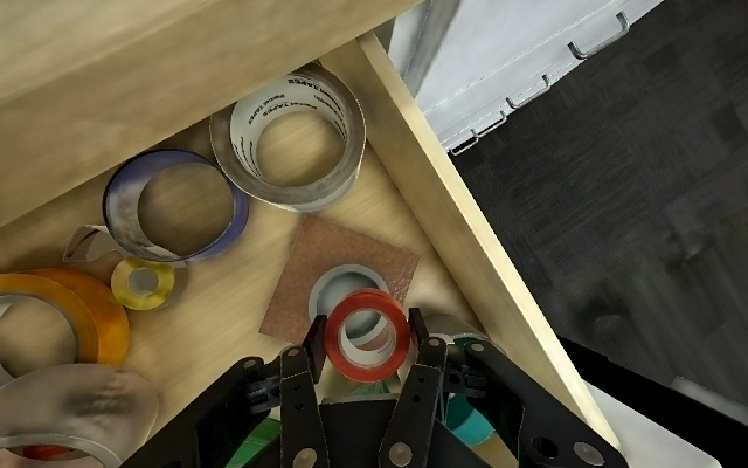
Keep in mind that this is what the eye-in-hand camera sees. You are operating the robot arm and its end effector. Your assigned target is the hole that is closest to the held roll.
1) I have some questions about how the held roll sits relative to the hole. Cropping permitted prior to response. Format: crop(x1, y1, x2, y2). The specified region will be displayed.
crop(290, 220, 450, 380)
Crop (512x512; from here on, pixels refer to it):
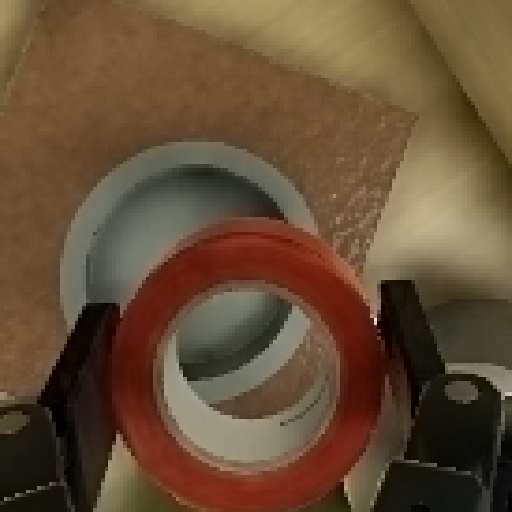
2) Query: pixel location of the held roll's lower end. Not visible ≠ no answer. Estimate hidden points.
[250, 341]
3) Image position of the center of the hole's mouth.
[193, 272]
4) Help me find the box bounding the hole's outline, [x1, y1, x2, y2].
[85, 165, 298, 381]
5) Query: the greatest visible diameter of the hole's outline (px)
220
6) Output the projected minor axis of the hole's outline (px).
210
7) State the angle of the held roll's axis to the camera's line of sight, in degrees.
18
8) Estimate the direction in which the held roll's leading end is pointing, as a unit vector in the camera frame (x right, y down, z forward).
[0.02, 0.05, 1.00]
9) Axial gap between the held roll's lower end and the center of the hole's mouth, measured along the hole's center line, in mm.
Can't tell exactly at this size: roughly 27 to 49 mm. A closer look would settle it.
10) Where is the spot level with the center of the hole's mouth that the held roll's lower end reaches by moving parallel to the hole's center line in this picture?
[239, 297]
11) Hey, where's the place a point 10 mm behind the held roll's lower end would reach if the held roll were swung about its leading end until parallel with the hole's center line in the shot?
[255, 359]
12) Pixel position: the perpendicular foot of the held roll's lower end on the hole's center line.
[195, 312]
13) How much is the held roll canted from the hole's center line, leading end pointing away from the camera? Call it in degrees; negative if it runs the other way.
3
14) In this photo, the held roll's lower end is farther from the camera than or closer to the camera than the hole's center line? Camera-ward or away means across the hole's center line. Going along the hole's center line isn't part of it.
farther
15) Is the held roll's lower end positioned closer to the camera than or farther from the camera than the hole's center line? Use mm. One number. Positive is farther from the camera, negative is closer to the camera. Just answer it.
8.4
